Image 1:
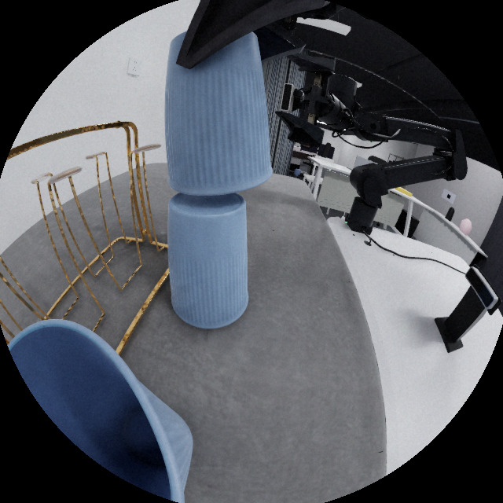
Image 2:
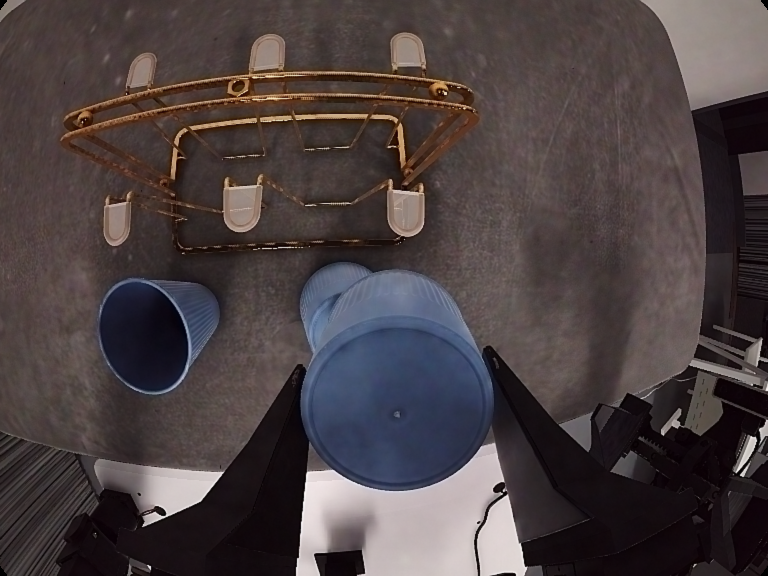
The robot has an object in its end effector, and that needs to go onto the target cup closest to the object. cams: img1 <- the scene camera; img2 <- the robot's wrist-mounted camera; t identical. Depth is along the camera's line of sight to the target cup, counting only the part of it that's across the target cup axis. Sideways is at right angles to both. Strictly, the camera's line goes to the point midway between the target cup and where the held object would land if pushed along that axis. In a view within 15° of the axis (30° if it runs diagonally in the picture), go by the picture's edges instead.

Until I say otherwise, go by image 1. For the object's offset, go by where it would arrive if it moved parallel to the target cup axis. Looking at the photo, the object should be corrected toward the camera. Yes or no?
Yes

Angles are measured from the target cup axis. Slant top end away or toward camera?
away

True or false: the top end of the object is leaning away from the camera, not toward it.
False

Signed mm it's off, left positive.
-9 mm

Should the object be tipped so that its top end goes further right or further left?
right
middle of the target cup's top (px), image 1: (207, 198)
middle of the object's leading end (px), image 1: (219, 171)
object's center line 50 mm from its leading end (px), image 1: (215, 110)
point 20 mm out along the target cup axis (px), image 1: (208, 172)
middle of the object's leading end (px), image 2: (395, 340)
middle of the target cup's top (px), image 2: (352, 335)
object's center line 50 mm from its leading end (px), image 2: (396, 362)
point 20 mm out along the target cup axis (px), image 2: (355, 343)
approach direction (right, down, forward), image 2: [-0.17, -0.12, 0.98]
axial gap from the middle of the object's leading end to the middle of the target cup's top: 16 mm
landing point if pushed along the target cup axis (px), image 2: (390, 333)
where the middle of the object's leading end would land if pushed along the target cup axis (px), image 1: (218, 189)

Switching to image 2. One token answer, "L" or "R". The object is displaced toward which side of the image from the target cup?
R

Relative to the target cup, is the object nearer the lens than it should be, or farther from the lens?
Farther
